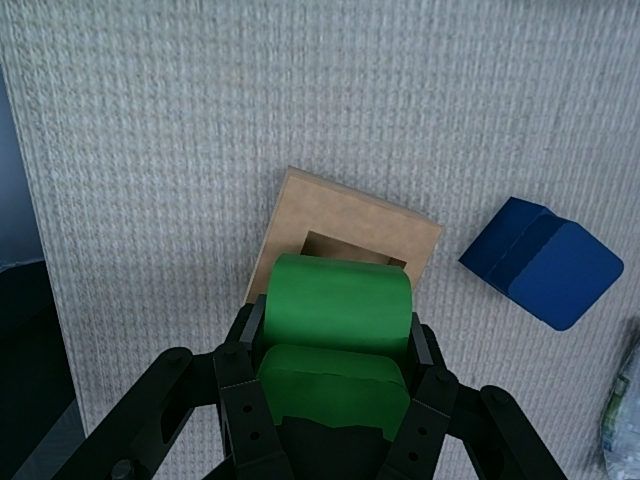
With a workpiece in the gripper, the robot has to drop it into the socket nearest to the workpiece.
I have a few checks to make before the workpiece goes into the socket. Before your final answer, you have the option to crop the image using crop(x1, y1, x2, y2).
crop(170, 110, 520, 460)
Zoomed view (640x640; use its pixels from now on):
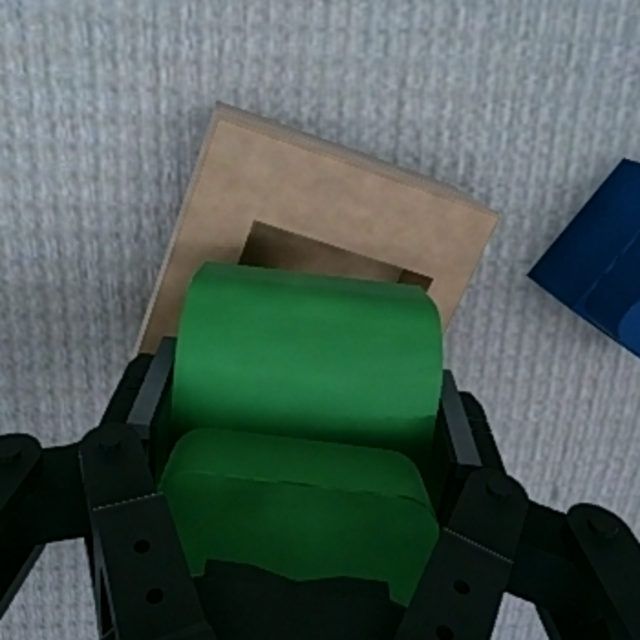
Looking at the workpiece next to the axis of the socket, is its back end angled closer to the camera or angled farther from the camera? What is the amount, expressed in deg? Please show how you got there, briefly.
If it were straight, the workpiece would be seen about 31° from end-on
It's seen about 20° from end-on
Its back end leans 31 - 20 = 11° closer to the camera, so its leading end points farther from the camera
=> Closer, 11°
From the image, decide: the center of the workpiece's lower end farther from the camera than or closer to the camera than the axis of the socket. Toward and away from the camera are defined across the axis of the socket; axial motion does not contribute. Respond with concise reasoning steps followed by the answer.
Leading end at (299, 377), socket at (311, 334)
Gap along the axis ≈ 36.0 mm
Pushed straight in, it lands at (286, 324)
Its miss has a component of 16.8 px closer to the camera
Scale that way ≈ 2.57 px/mm
Offset = 16.8 / 2.57 = 6.5 mm
=> Closer
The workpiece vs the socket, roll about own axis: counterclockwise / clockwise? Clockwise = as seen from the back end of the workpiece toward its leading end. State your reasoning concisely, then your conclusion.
Across its leading end, its midline runs from (194, 364) to (405, 389)
Matched to the socket, that would run from (199, 341) to (399, 413)
So it's rolled about 13° counterclockwise
=> Counterclockwise
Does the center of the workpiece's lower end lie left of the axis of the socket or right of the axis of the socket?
Left
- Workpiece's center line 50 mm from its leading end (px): (300, 459)
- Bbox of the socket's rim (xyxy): [191, 219, 433, 435]
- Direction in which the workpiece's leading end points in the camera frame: [0.04, -0.14, 0.99]
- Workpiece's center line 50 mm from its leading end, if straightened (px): (328, 493)
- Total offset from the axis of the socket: 9.8 mm
